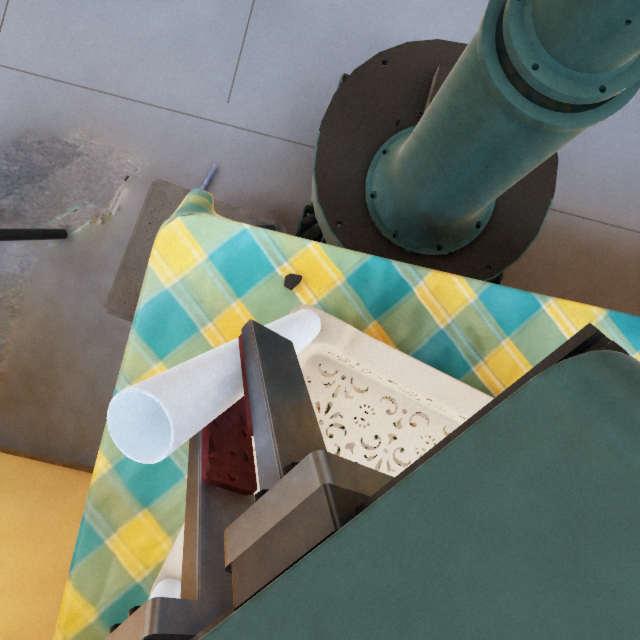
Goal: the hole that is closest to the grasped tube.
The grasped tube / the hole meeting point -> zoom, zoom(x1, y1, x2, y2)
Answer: zoom(250, 270, 350, 370)
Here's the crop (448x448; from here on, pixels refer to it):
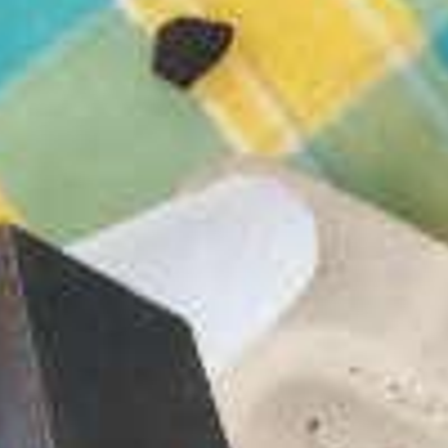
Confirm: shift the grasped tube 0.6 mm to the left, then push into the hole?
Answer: Not yet. Swing the grasped tube's rear end 18° to the right and 11° toward the top of the picture, pivoting on its leading end. Then make that move, and slide it straight in.
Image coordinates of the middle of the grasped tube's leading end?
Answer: [253, 245]
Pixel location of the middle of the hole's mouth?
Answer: [247, 244]
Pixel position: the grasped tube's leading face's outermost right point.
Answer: [318, 249]
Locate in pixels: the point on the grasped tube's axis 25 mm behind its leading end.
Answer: [175, 292]
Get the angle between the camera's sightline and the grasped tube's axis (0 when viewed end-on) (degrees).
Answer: 21°
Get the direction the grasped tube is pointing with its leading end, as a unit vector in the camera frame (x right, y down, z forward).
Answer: [0.28, -0.18, 0.94]
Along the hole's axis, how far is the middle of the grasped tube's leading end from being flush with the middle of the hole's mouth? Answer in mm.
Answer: Unclear from nearly end-on: roughly 0 to 22 mm. A side view would settle it.
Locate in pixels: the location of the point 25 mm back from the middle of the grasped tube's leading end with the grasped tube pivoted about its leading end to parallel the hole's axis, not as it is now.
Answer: [253, 243]
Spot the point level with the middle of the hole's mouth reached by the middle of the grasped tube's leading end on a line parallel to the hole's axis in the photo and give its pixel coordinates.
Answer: [253, 245]
